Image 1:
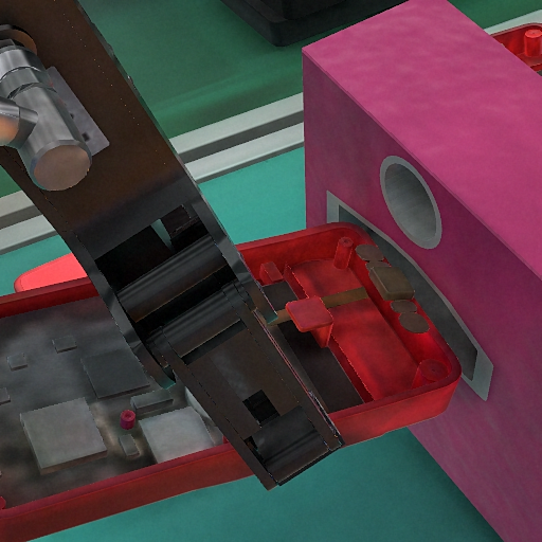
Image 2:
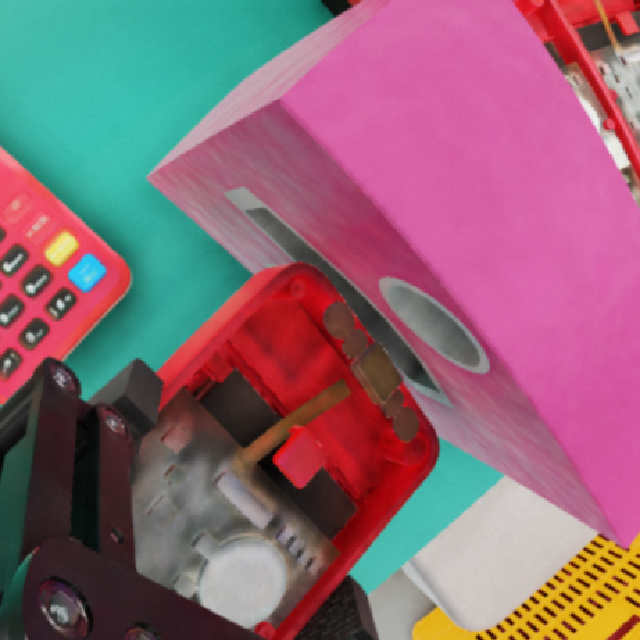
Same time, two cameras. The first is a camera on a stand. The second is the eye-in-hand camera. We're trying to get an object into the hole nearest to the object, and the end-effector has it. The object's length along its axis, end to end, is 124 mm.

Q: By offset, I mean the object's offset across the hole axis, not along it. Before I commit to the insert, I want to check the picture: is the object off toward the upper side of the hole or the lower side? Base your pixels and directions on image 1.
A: It's off toward the lower side in the picture.
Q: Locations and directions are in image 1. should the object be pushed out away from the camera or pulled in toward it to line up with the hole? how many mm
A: pushed out away from the camera, 9.6 mm
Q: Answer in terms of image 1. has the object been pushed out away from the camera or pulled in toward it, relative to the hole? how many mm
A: pulled in toward the camera, 9.6 mm
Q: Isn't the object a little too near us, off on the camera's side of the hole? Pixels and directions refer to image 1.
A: Yes
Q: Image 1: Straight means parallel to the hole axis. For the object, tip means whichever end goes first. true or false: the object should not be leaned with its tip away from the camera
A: true
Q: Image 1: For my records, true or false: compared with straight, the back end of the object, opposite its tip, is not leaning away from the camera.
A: True
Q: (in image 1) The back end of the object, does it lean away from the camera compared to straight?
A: No
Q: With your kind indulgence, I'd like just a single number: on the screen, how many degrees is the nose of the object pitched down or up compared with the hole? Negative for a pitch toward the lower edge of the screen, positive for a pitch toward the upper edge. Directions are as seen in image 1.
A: -12.6°
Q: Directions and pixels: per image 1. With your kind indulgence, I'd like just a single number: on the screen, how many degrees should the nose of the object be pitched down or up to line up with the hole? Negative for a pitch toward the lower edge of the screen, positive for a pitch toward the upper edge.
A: +12.6°
